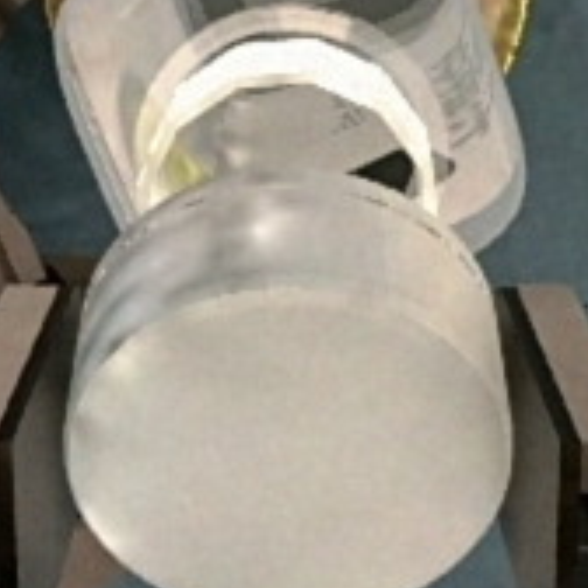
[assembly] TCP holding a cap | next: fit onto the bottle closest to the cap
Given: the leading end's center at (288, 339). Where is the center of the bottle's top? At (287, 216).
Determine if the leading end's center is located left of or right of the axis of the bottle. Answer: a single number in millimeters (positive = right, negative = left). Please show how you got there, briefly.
Leading end at (288, 339), bottle at (287, 216)
Gap along the axis ≈ 27.4 mm
Pushed straight on, it lands at (290, 238)
Its miss has a component of 4.3 px right
Scale that way ≈ 8.76 px/mm
Offset = 4.3 / 8.76 = 0.5 mm
So: 0.5

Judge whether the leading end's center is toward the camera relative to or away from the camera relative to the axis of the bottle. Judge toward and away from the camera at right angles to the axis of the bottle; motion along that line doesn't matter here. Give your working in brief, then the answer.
Leading end at (288, 339), bottle at (287, 216)
Gap along the axis ≈ 27.4 mm
Pushed straight on, it lands at (290, 238)
Its miss has a component of 21.9 px away from the camera
Scale that way ≈ 8.22 px/mm
Offset = 21.9 / 8.22 = 2.7 mm
So: Away

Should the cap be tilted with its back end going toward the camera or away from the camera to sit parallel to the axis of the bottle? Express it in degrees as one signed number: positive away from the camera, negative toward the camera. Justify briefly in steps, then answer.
If it were straight, the cap would be seen about 25° from end-on
It's seen about 38° from end-on
Its back end leans 38 - 25 = 13° away from the camera, so its leading end points toward the camera
So: -13

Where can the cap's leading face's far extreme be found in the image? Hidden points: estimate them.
(283, 494)

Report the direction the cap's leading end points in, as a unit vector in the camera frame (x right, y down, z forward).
[0.02, -0.48, 0.87]

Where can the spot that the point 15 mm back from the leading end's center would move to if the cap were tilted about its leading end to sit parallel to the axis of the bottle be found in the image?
(286, 411)
